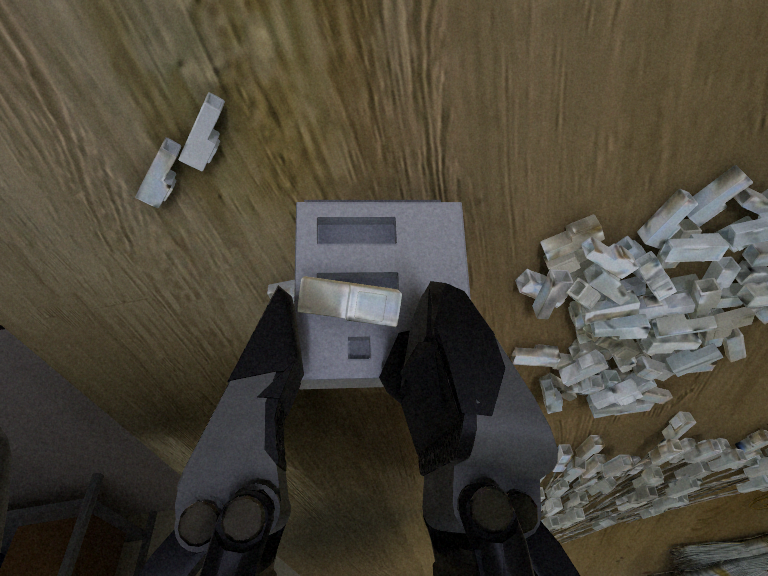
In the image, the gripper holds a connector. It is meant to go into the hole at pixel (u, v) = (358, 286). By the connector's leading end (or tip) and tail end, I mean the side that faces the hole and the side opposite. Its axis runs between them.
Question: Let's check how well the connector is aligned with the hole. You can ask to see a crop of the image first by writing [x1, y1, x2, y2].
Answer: [250, 240, 430, 420]
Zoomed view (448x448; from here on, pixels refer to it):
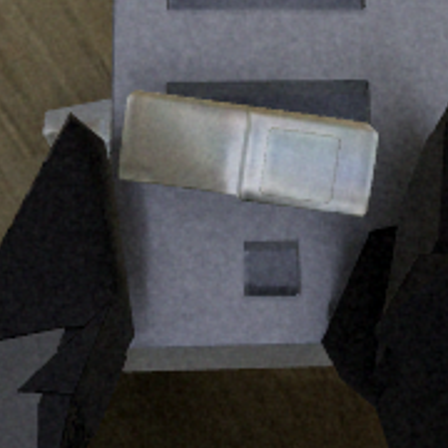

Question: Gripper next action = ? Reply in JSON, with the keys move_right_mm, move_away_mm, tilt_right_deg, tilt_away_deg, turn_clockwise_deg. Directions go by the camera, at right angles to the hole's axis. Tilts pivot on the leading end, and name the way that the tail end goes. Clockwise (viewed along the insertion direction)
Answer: {"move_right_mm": 2.5, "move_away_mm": 11.7, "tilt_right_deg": -2, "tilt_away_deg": 23, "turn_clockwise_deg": -9}

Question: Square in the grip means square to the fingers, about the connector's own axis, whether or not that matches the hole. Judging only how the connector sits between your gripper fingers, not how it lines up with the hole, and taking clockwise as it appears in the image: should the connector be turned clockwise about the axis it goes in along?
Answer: No

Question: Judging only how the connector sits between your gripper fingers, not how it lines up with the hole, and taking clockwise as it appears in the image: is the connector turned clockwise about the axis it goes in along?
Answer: Yes
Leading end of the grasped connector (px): (246, 146)
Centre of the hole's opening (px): (268, 116)
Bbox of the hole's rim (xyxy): [165, 79, 372, 154]
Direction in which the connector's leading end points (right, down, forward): [-0.08, -0.10, 0.99]
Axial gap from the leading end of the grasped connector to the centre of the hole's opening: 25.3 mm
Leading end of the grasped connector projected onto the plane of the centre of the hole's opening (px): (245, 203)
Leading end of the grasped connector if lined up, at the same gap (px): (274, 46)
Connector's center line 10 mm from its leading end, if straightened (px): (246, 118)
